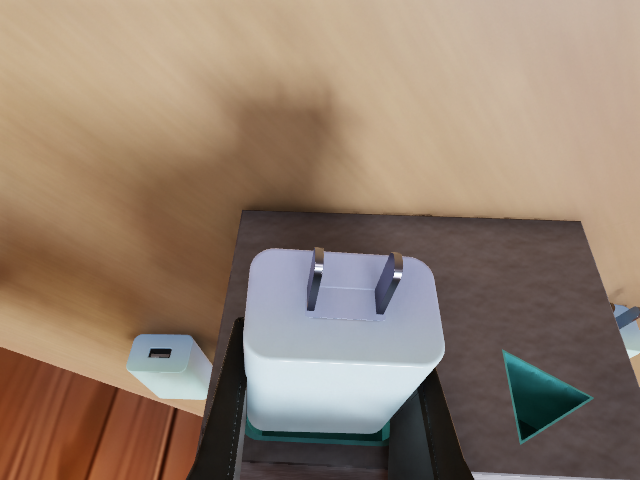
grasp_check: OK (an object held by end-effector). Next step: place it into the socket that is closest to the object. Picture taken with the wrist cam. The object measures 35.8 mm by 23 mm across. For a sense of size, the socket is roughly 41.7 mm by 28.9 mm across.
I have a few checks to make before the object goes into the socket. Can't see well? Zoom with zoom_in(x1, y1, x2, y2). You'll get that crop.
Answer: zoom_in(180, 160, 500, 480)
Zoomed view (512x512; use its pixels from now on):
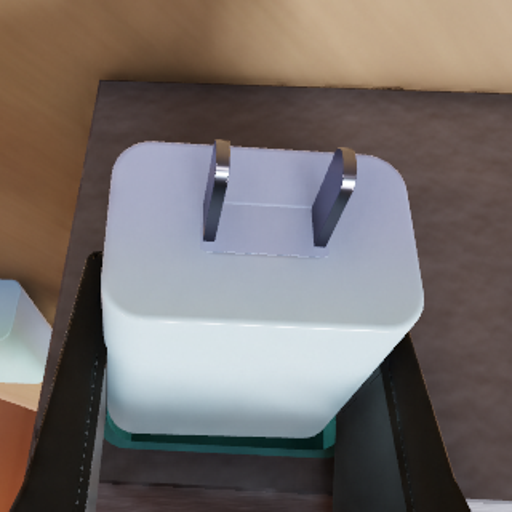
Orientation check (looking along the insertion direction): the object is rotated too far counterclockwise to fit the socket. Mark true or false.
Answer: True
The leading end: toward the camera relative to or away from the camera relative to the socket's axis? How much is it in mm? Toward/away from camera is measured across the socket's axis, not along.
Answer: 4 mm toward
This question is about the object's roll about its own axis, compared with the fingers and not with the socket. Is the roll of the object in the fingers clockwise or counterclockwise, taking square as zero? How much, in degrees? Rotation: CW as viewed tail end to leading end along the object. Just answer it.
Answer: 0.9 degrees clockwise
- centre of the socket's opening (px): (227, 360)
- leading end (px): (219, 363)
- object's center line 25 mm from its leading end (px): (239, 305)
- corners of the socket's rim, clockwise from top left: (122, 281), (340, 290), (347, 452), (101, 439)
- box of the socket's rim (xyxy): [101, 281, 347, 452]
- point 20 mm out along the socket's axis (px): (227, 318)
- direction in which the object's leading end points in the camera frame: [-0.11, 0.58, 0.81]
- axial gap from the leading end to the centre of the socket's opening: 10 mm
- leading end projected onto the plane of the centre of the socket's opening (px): (220, 382)
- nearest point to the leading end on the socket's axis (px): (227, 341)
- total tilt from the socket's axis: 6.8 degrees
